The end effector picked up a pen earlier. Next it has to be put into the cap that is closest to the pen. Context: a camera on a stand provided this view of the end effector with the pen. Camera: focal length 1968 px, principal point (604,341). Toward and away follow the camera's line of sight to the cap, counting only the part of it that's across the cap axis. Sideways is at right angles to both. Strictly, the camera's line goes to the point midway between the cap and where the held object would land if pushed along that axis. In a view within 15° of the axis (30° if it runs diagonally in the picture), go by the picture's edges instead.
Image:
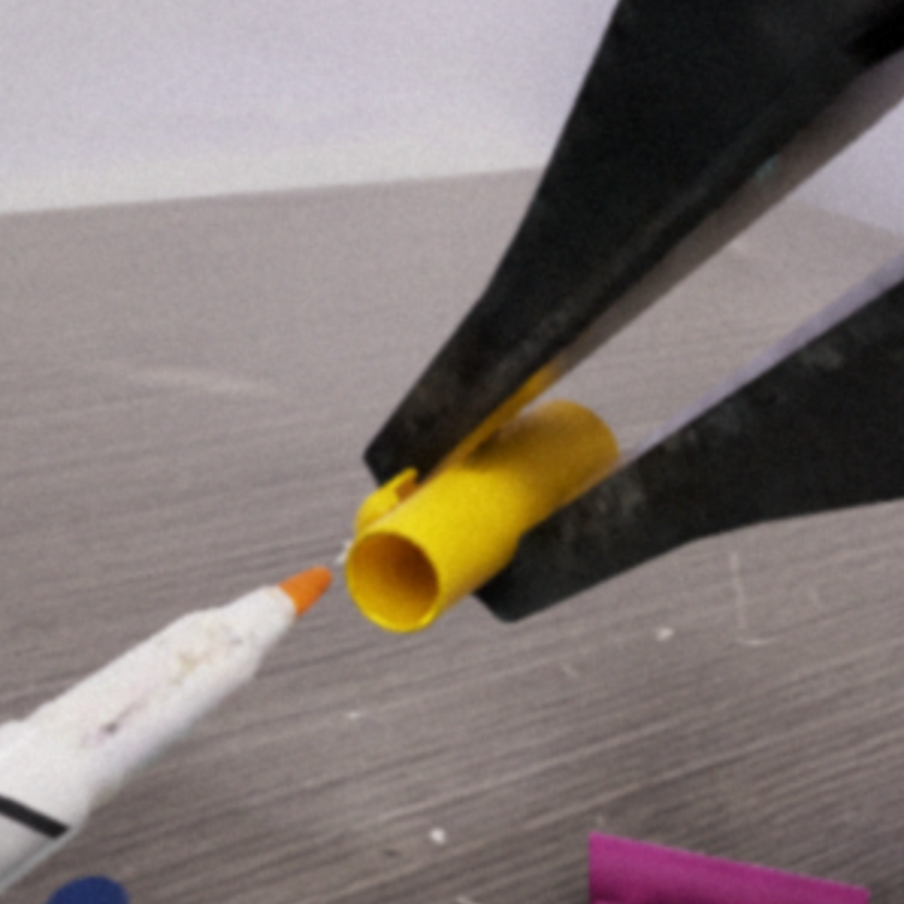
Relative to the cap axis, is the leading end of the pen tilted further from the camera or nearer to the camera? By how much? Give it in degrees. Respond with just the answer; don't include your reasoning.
8° nearer

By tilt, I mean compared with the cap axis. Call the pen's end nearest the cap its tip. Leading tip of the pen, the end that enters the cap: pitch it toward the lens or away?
Away
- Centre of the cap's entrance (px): (393,581)
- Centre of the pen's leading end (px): (327,573)
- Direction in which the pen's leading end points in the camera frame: [0.48, -0.33, 0.81]
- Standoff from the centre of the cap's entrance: 8.5 mm
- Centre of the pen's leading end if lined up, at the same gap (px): (348,615)
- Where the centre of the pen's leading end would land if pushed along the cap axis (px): (373,541)
